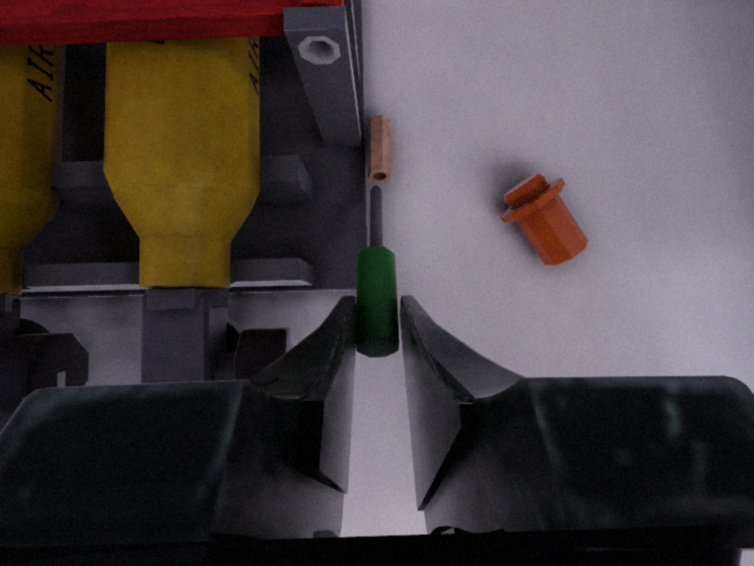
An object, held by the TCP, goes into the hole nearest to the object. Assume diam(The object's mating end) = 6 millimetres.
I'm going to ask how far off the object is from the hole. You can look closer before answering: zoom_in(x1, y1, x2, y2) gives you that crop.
zoom_in(320, 150, 420, 250)
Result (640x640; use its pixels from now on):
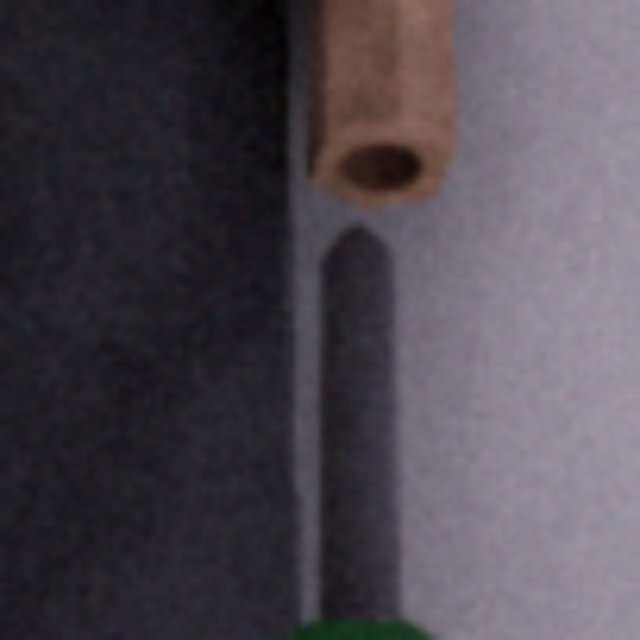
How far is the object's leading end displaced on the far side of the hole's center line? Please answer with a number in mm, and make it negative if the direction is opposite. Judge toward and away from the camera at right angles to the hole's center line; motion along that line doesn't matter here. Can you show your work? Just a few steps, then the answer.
Leading end at (358, 235), hole at (380, 168)
Gap along the axis ≈ 5.0 mm
Pushed straight in, it lands at (358, 181)
Its miss has a component of 13.2 px further from the camera
Scale that way ≈ 7.03 px/mm
Offset = 13.2 / 7.03 = 1.9 mm
Answer: 1.9
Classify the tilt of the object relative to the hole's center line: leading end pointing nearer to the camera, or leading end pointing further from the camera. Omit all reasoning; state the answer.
Further
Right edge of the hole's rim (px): (421, 167)
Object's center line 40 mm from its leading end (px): (361, 592)
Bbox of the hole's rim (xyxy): [340, 144, 421, 191]
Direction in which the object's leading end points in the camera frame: [-0.01, -0.79, 0.62]
